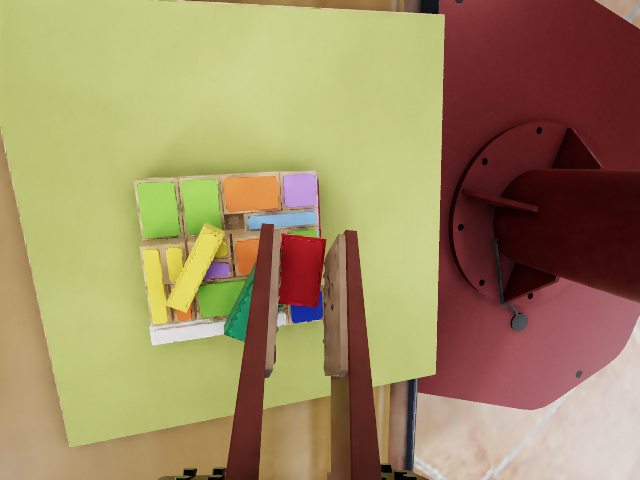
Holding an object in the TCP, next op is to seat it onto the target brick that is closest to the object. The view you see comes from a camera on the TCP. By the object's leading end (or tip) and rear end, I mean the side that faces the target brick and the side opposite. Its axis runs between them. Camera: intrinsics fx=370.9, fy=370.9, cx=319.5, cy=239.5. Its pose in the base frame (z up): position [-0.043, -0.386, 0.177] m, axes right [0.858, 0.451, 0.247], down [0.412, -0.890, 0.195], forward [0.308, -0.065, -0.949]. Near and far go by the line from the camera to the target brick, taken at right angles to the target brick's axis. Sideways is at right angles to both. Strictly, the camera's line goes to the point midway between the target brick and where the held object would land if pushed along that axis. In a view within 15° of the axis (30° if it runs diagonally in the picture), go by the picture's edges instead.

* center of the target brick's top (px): [261, 307]
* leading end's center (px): [297, 267]
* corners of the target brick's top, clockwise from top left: [262, 265], [295, 279], [260, 347], [227, 335]
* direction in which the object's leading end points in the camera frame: [-0.14, -0.06, 0.99]
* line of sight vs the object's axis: 9 deg
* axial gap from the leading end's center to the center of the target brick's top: 4.7 mm
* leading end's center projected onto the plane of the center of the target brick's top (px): [294, 264]
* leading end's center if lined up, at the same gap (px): [262, 311]
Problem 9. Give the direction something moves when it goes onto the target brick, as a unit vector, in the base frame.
[0.00, 0.00, -1.00]
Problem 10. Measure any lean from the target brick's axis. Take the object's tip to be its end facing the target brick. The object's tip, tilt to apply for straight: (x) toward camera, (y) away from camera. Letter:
x
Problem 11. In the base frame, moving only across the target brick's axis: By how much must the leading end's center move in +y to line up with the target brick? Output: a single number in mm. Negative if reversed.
-20.2
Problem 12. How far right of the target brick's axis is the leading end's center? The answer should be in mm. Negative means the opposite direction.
18.0
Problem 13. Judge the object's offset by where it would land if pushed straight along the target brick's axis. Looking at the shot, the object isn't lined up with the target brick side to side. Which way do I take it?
Left
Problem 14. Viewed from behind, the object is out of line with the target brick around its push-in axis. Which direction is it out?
Counterclockwise
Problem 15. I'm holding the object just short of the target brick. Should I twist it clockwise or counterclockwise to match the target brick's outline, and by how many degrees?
Clockwise, 19 degrees.
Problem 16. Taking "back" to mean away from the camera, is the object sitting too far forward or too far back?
too far forward
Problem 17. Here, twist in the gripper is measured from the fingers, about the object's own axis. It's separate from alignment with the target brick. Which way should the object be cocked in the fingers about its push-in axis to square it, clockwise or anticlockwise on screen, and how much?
anticlockwise, 2°
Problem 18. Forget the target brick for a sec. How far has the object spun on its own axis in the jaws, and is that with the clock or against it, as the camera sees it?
2 degrees with the clock
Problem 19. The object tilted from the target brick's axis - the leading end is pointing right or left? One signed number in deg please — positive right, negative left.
2
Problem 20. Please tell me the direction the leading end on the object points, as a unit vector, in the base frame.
[0.16, -0.08, -0.98]
